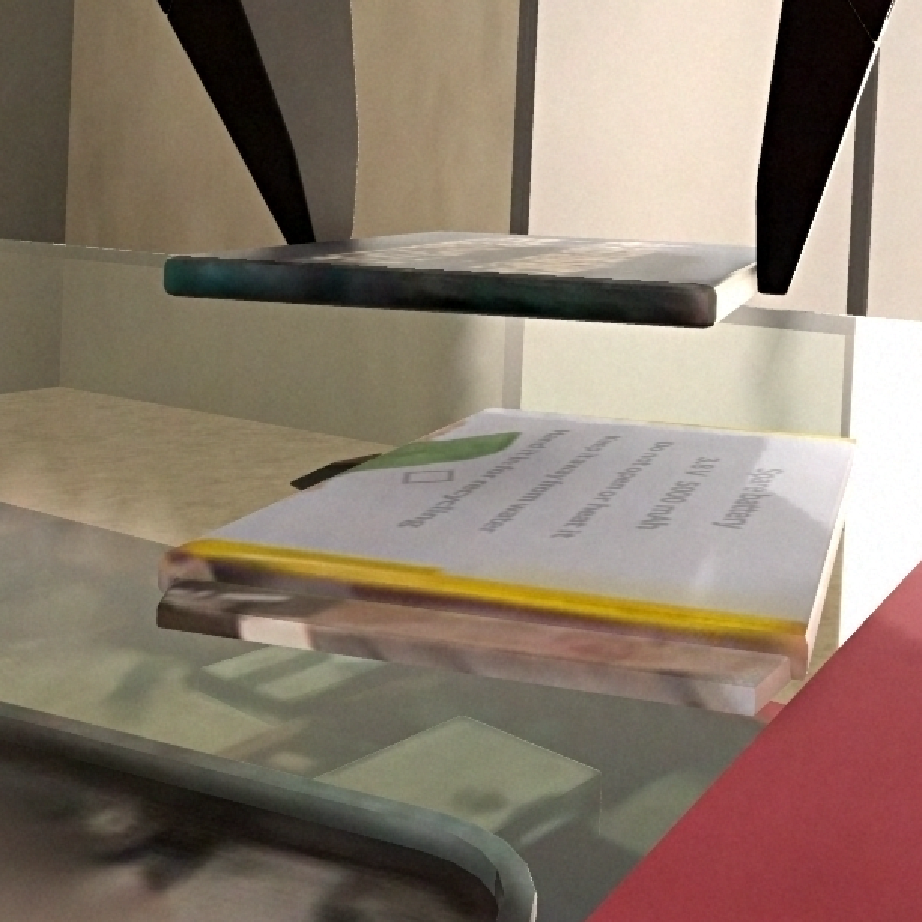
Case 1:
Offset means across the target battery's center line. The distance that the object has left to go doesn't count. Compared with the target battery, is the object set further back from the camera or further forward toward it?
Further back
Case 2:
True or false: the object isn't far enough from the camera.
False
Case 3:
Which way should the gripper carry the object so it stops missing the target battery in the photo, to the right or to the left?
It should carry it to the right.
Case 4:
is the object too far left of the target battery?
yes
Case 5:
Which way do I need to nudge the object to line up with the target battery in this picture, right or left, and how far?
Right, 8.7 mm
